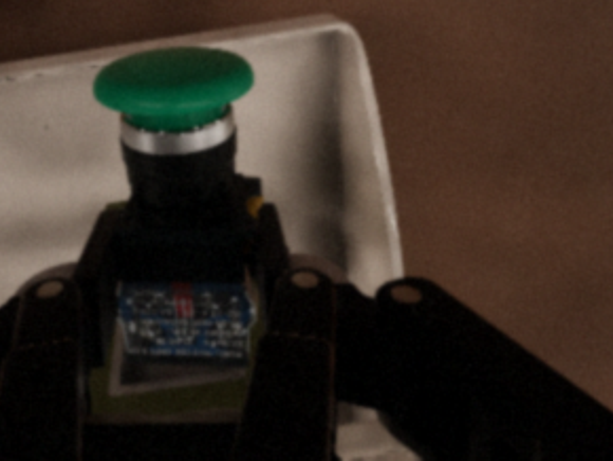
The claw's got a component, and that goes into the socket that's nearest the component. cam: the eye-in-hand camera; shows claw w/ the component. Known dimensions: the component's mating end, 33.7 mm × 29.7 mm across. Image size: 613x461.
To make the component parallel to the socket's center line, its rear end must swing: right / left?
left
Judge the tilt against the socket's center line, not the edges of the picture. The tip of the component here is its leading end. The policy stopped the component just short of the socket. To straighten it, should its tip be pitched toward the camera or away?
Its tip should be pitched away from the camera.
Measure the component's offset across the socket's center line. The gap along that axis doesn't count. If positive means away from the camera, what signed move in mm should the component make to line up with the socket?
+15.0 mm
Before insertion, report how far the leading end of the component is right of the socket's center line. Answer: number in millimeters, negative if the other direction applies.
5.5
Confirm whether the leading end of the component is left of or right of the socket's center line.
right
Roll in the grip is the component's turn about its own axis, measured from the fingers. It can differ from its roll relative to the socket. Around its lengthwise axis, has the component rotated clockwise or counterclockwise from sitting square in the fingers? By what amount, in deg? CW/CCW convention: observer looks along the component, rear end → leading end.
clockwise, 6°
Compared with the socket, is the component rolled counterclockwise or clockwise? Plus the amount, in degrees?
clockwise, 7°
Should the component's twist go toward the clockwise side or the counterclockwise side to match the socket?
counterclockwise
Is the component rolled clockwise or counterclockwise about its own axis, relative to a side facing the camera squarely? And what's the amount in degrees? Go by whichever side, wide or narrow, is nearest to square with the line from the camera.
clockwise, 11°
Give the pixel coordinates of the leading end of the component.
(194, 324)
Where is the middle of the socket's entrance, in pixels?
(177, 332)
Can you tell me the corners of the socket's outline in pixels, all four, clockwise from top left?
(128, 300), (227, 286), (235, 370), (119, 386)
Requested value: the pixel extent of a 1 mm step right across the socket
3.1
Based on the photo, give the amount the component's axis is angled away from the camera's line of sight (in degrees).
49°
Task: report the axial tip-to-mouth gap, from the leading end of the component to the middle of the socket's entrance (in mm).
19.0 mm
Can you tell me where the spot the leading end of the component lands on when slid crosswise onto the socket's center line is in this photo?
(166, 290)
